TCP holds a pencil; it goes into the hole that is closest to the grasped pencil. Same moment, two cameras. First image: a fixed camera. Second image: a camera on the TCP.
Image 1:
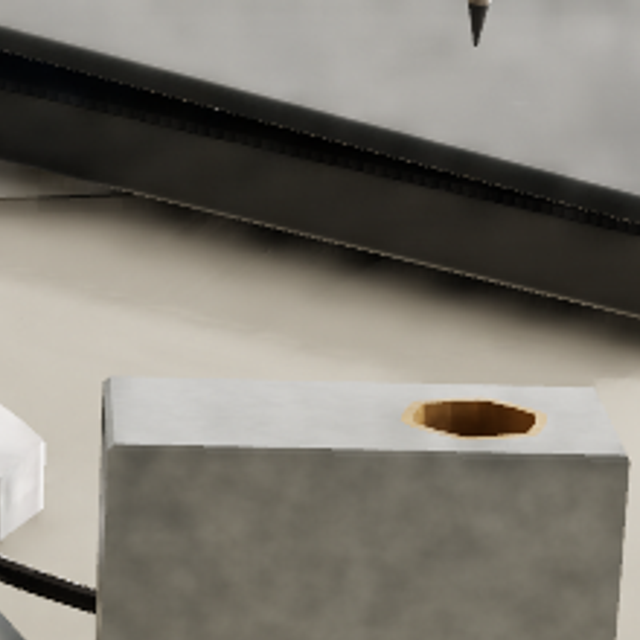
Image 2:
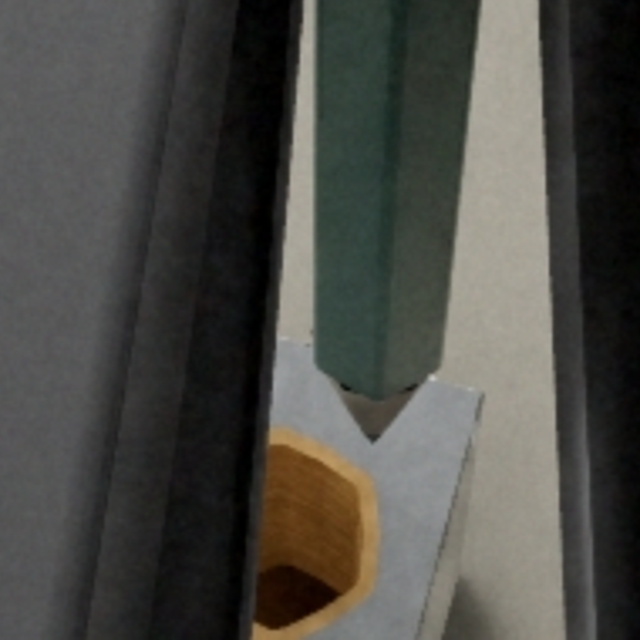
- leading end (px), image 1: (475, 46)
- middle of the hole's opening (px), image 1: (474, 418)
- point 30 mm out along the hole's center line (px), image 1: (494, 112)
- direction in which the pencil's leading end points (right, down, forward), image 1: [-0.05, 0.94, 0.33]
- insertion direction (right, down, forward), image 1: [-0.04, 0.94, 0.33]
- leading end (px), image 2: (372, 440)
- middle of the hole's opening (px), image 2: (276, 535)
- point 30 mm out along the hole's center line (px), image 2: (270, 398)
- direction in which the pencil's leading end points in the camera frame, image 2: [-0.04, 0.51, 0.86]
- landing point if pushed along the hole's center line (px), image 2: (365, 607)
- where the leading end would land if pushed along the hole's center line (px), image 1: (450, 439)

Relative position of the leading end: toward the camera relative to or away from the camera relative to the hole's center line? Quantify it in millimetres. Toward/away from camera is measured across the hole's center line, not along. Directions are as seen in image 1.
toward, 7 mm

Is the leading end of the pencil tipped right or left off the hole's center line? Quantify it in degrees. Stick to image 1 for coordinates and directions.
left, 1°

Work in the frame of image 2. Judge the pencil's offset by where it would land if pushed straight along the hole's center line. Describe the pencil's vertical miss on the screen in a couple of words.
Too far down

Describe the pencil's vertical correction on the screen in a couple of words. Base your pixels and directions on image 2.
Move it up
